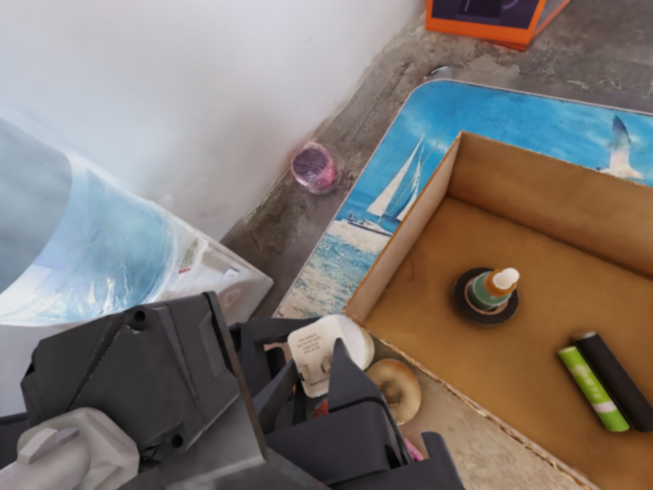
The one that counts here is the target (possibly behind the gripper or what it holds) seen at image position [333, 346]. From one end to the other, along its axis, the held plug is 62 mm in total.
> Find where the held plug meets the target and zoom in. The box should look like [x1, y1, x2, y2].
[250, 260, 390, 400]
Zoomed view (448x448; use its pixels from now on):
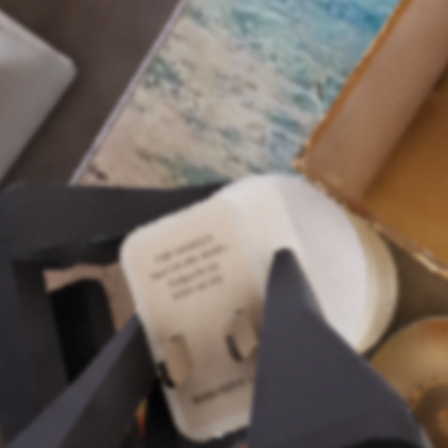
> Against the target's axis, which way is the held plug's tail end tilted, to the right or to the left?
right
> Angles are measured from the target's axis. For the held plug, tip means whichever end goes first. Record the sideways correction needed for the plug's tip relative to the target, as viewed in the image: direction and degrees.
Right, 2°
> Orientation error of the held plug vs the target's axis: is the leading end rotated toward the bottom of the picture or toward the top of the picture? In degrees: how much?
10° up
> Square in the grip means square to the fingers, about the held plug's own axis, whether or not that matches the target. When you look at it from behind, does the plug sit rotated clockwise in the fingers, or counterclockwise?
counterclockwise
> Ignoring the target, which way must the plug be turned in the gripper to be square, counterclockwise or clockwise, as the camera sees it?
It must be turned clockwise in the gripper.
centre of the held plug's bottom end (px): (255, 275)
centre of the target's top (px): (267, 276)
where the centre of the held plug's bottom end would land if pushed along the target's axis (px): (268, 276)
